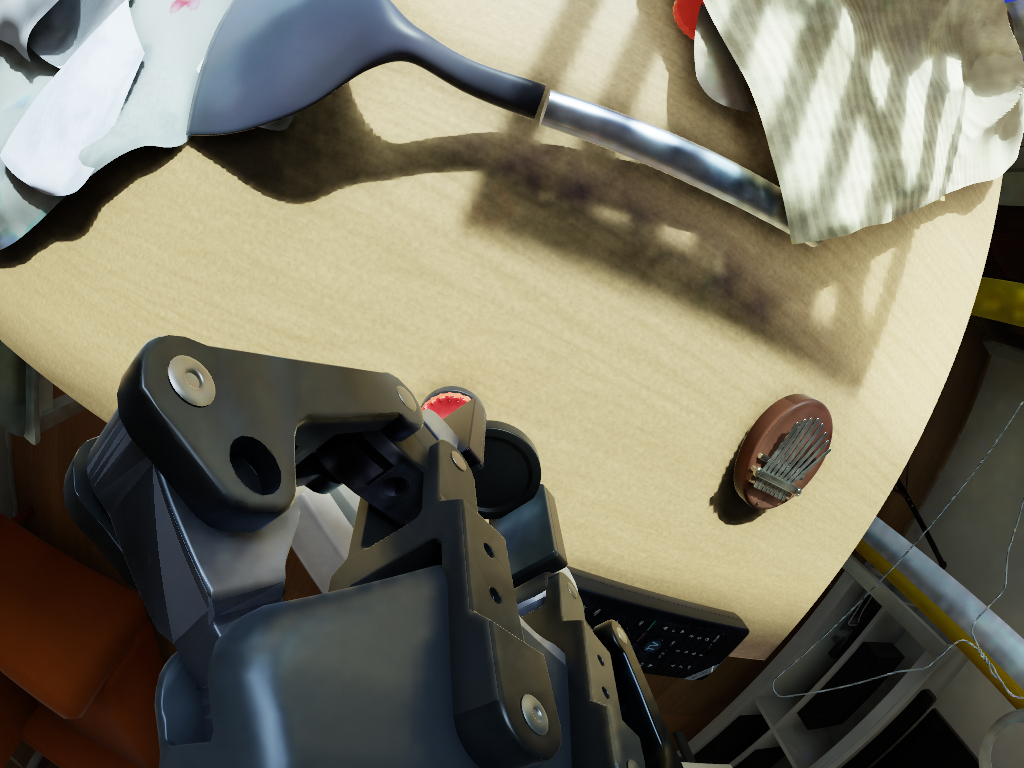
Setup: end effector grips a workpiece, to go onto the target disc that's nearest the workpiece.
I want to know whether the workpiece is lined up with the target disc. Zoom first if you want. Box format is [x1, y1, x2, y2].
[360, 330, 600, 570]
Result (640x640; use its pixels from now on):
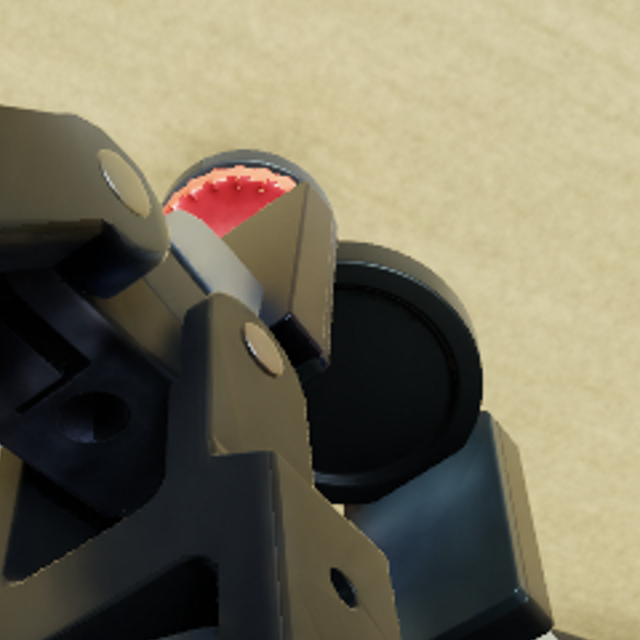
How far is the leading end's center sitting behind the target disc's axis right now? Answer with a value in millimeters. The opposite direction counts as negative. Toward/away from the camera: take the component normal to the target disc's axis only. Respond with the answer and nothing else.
-10.4
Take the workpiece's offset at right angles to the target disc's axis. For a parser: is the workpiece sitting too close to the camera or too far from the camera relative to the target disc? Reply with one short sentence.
It is too close to the camera.
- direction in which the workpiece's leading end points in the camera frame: [-0.02, -0.28, 0.96]
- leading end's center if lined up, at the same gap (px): (224, 438)
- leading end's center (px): (344, 364)
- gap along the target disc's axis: 56.7 mm
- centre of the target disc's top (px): (241, 268)
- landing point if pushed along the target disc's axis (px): (331, 211)
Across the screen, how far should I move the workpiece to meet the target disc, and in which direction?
14.4 mm to the left
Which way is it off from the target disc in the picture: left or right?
Right
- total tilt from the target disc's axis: 4°
